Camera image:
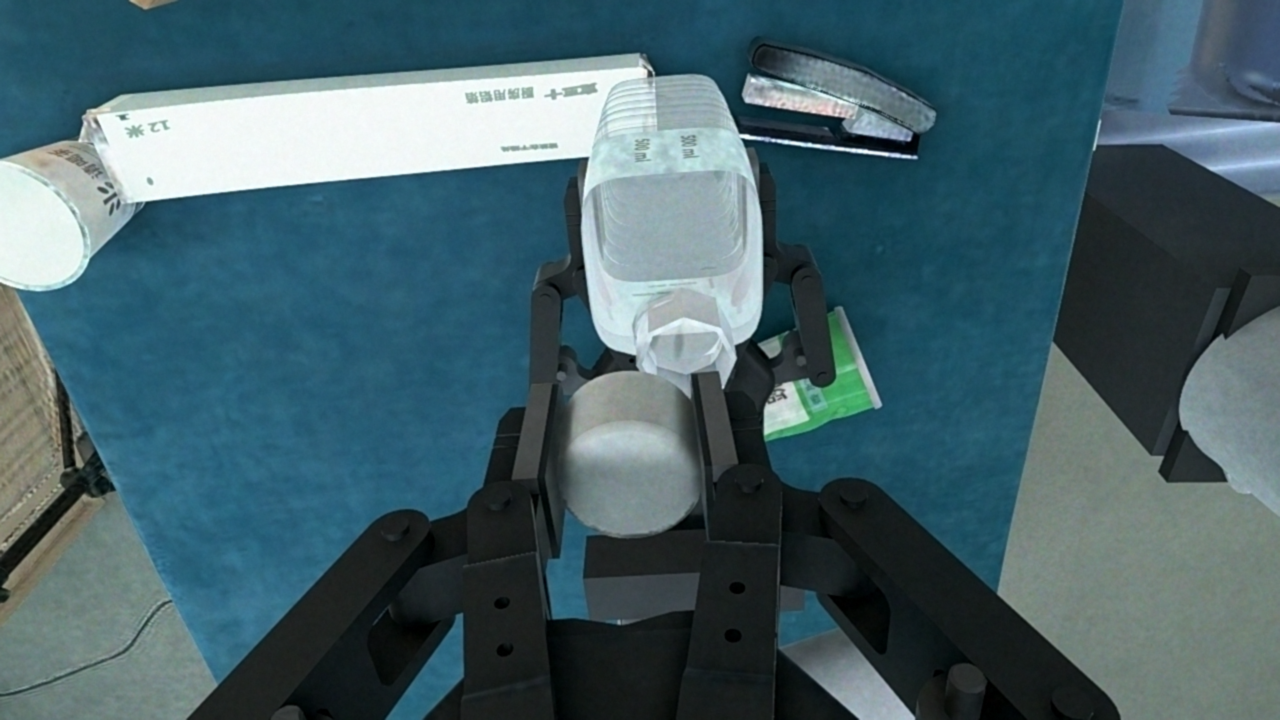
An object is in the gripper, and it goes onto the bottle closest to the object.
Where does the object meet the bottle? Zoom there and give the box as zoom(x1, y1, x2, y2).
zoom(480, 160, 850, 530)
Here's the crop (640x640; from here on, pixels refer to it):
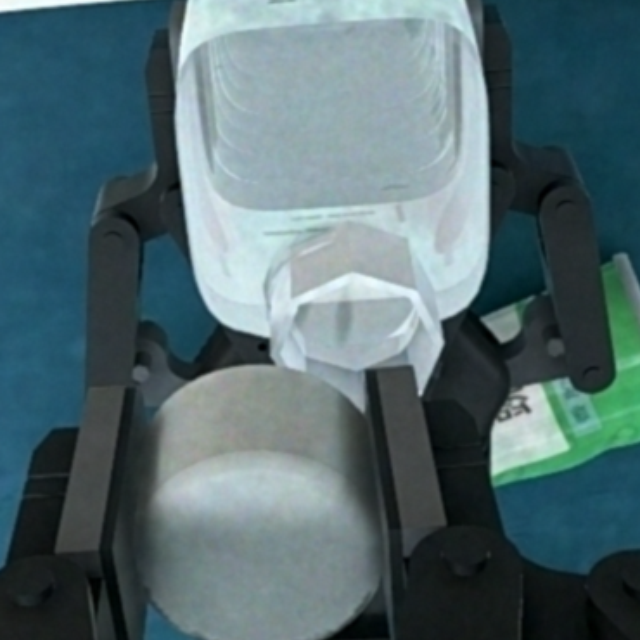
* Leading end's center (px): (258, 464)
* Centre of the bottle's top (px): (356, 349)
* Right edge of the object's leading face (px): (378, 460)
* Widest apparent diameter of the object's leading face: 238 px
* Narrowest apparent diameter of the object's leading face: 193 px
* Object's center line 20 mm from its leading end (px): (258, 559)
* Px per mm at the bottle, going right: 6.6
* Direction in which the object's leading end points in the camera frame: [-0.01, -0.52, 0.86]
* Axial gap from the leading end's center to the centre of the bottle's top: 28.7 mm
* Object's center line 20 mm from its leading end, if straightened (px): (256, 559)
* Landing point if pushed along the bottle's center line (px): (262, 355)
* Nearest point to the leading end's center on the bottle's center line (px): (365, 458)
